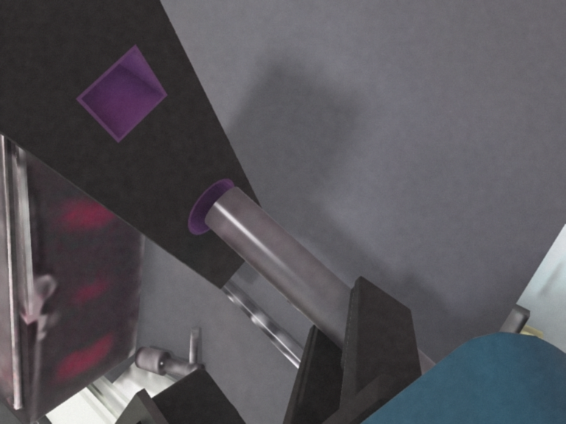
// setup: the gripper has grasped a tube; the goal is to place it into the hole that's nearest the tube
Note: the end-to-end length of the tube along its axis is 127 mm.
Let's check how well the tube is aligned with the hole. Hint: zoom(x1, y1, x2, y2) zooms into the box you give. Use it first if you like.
zoom(150, 140, 370, 360)
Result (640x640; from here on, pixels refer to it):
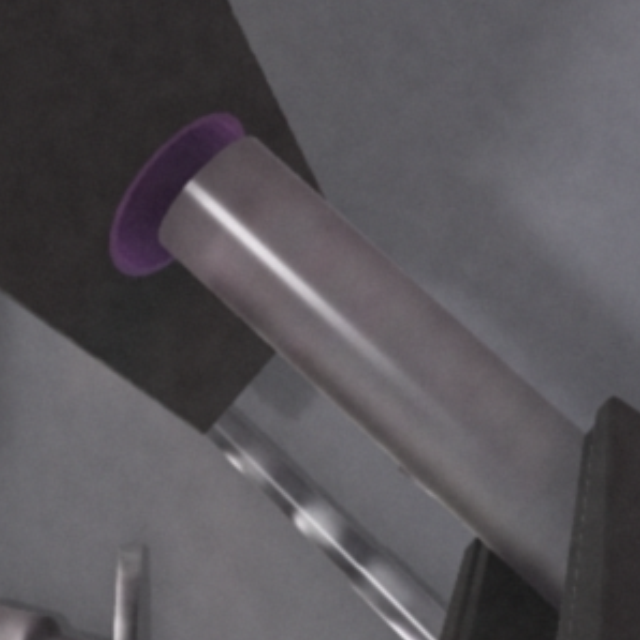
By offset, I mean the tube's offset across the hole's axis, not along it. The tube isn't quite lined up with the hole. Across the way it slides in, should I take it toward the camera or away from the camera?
away
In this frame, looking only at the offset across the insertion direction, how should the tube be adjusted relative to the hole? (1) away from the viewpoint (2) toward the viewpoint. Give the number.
1
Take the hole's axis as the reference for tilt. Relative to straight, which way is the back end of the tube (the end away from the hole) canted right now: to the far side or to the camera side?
Far side
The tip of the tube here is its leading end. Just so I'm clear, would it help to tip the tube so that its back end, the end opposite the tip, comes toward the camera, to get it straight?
Yes
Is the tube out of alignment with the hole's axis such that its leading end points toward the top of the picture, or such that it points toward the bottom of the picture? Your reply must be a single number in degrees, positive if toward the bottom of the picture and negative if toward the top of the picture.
-4
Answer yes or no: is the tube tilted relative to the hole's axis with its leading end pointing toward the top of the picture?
Yes
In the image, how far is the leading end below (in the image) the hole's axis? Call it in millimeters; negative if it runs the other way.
-3.1
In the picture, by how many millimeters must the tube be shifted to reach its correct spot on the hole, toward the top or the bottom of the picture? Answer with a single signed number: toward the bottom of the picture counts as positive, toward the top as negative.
+3.1 mm
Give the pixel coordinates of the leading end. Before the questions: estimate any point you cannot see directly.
(201, 184)
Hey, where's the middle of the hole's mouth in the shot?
(181, 196)
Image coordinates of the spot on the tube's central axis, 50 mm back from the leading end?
(464, 423)
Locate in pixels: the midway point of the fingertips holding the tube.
(605, 526)
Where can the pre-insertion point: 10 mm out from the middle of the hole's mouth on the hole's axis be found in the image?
(229, 235)
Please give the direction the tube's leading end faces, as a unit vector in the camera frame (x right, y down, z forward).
[-0.74, -0.65, 0.16]
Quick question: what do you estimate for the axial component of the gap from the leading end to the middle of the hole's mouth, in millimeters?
2.7 mm
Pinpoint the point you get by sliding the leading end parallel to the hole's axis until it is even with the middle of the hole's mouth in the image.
(187, 174)
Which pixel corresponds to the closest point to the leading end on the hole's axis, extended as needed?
(194, 206)
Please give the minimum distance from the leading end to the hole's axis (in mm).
4.1 mm
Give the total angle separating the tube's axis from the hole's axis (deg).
12 degrees
